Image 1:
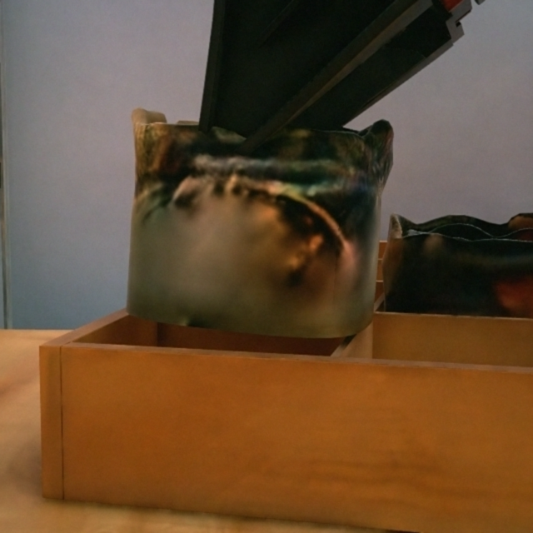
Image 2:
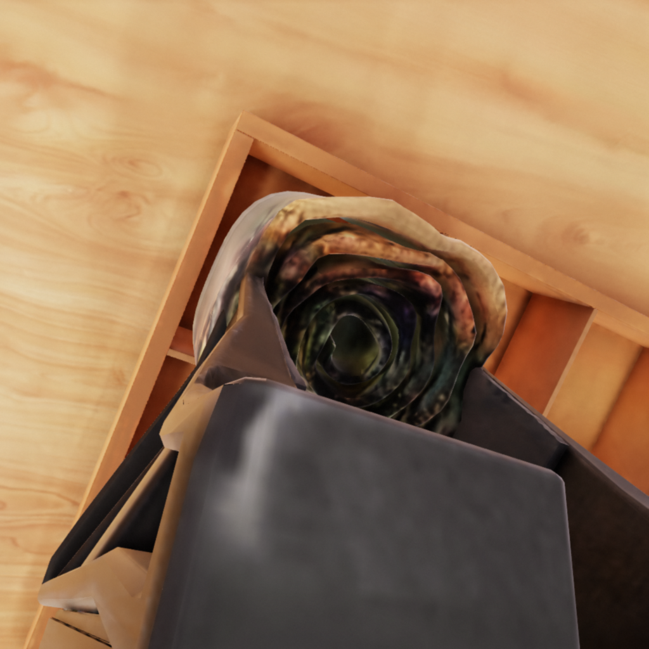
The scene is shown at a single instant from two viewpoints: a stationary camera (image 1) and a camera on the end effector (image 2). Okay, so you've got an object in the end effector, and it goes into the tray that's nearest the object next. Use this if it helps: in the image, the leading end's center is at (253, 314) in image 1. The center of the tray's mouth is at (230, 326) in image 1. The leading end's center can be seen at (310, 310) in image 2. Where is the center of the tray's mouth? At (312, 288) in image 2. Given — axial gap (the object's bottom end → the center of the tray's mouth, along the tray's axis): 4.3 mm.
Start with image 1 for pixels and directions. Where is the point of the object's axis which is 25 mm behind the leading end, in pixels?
(258, 240)
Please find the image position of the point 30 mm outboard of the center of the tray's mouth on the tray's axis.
(230, 238)
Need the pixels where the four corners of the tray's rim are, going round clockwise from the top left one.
(68, 344), (156, 302), (366, 312), (328, 358)
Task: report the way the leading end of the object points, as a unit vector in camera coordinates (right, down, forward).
[-0.07, 0.99, 0.11]
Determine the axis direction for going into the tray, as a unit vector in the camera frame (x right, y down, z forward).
[-0.01, 0.99, 0.13]
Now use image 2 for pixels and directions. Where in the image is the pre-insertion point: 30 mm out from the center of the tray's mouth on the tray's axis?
(333, 301)
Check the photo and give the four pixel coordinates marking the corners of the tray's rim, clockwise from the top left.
(253, 137), (444, 232), (361, 415), (167, 349)
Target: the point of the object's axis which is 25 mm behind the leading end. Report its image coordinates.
(327, 328)
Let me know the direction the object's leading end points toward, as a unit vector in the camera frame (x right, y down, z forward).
[-0.26, -0.27, 0.93]
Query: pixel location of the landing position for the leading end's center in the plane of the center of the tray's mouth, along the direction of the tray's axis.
(307, 307)
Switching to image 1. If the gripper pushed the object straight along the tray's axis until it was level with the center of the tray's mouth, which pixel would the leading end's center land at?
(253, 327)
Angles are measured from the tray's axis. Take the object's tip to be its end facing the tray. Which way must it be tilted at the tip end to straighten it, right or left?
right
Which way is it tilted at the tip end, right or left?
left
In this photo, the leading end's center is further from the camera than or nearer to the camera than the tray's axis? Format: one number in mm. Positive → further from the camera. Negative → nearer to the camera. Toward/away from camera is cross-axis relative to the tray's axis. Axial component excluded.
-0.4
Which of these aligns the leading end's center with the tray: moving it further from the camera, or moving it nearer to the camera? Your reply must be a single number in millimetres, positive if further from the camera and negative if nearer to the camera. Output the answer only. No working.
0.4
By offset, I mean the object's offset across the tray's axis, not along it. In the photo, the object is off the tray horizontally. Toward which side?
The right side
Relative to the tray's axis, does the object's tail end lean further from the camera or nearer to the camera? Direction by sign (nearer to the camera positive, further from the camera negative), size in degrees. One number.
-1
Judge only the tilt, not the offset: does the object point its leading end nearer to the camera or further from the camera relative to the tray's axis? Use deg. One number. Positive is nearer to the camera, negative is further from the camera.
1
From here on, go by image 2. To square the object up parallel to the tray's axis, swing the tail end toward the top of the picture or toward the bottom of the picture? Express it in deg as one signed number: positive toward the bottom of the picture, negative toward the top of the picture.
-4
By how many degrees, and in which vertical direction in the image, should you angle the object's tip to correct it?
4° down
